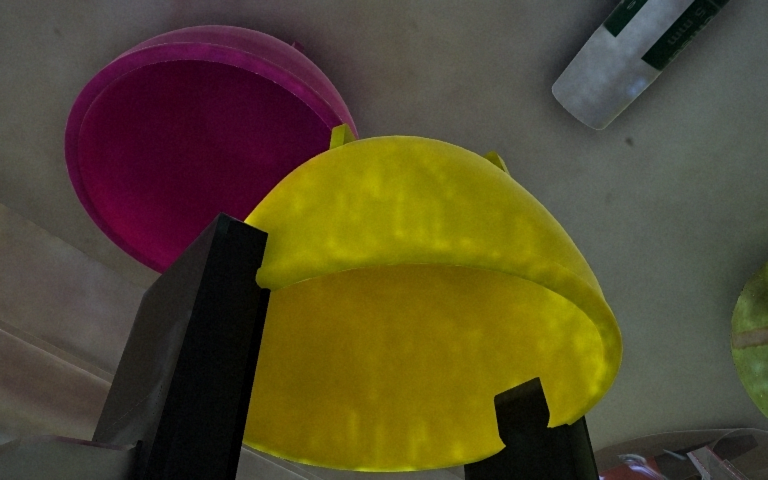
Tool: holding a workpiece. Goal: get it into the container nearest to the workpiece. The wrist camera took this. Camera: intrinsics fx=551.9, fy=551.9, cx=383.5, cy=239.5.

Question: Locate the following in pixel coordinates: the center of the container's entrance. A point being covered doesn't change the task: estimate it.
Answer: (218, 191)
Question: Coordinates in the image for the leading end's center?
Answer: (392, 217)
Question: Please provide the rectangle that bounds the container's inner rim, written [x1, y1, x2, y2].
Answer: [75, 60, 353, 287]
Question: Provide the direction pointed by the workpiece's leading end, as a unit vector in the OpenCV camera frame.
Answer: [-0.03, -0.73, 0.68]
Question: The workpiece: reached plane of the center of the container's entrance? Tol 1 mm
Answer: no
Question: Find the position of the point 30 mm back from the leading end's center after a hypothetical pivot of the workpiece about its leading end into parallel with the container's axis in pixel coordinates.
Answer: (393, 350)
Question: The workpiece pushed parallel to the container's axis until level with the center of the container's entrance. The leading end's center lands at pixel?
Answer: (392, 180)
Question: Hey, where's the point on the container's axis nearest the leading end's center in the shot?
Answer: (203, 229)
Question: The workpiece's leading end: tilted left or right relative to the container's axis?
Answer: left
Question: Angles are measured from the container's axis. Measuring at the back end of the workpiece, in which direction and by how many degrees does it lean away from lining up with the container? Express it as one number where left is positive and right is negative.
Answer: -4°
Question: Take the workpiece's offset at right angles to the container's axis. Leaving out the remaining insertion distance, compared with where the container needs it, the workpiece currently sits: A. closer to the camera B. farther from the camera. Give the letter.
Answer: A
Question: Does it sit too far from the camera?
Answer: No.
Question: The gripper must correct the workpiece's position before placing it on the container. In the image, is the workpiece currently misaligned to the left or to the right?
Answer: To the right
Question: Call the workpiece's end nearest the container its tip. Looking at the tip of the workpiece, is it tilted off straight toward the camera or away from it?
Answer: Toward
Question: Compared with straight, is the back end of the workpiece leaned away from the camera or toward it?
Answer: Away from the camera
